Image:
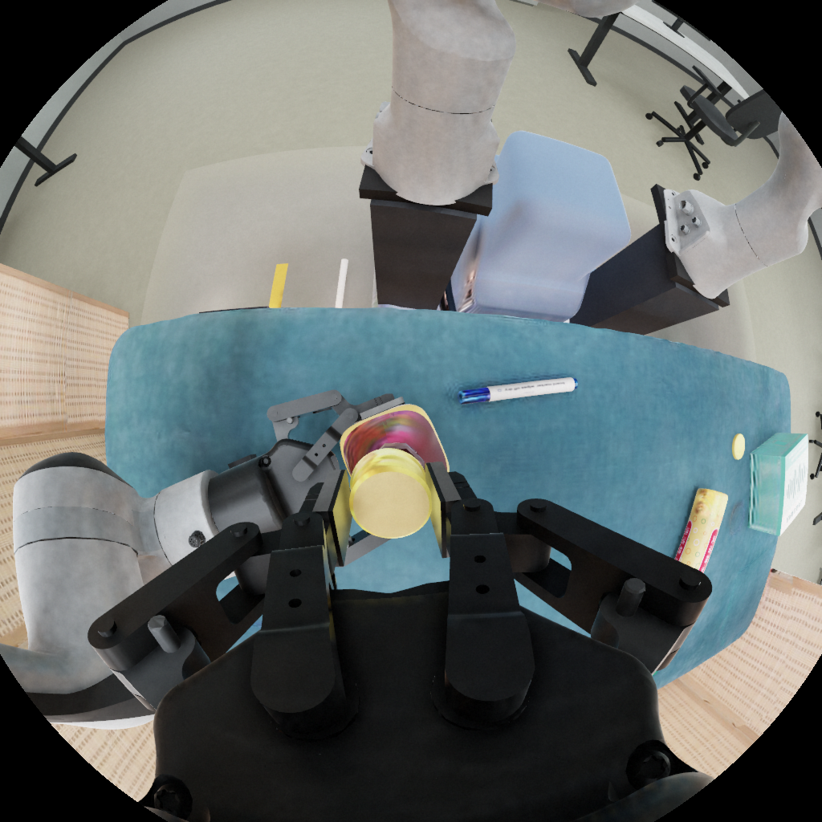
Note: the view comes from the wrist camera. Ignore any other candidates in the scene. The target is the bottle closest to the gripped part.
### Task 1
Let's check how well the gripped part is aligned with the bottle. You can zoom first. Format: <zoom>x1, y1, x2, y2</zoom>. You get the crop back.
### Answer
<zoom>320, 450, 450, 580</zoom>
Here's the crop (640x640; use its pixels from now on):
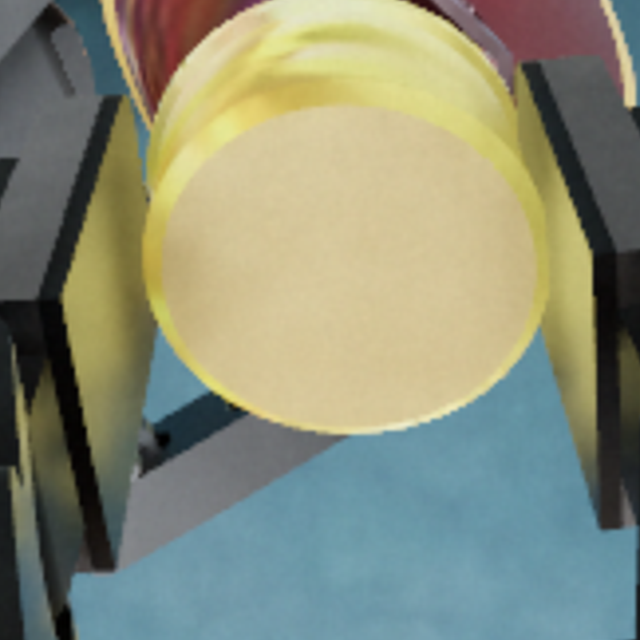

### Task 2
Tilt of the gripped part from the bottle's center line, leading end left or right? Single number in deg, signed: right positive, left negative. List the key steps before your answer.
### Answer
Leading end at [336, 164]
20 mm back along its center line: [341, 259]
If it were straight, that would be at [336, 214]
The difference has a component of 4.4 px right
At about 13.03 px/mm, that's 4.4 / 13.03 = 0.3 mm
Its tail end leans asin(0.3 / 20) = 1° that way, so its leading end points left
Answer: -1

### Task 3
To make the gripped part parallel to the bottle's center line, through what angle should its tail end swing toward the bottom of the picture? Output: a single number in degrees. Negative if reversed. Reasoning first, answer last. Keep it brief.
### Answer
Leading end at [336, 164]
20 mm back along its center line: [341, 259]
If it were straight, that would be at [336, 214]
The difference has a component of 47.0 px toward the bottom of the picture
At about 12.53 px/mm, that's 47.0 / 12.53 = 3.8 mm
Its tail end leans asin(3.8 / 20) = 11° that way, so its leading end points toward the top of the picture
Answer: -11

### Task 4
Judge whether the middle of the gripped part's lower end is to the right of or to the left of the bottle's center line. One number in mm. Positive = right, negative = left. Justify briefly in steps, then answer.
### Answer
Leading end at [336, 164], bottle at [374, 115]
Gap along the axis ≈ 7.5 mm
Pushed straight on, it lands at [336, 148]
Its miss has a component of 38.0 px left
Scale that way ≈ 10.74 px/mm
Offset = 38.0 / 10.74 = 3.5 mm
Answer: -3.5

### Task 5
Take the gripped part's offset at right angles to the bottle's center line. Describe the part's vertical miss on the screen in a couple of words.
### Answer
Too far down

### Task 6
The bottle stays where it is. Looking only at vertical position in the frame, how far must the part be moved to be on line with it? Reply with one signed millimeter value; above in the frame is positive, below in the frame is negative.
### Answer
+3.2 mm

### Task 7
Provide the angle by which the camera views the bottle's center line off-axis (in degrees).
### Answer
9 deg

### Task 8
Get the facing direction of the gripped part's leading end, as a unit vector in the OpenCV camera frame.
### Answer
[-0.08, -0.16, 0.98]
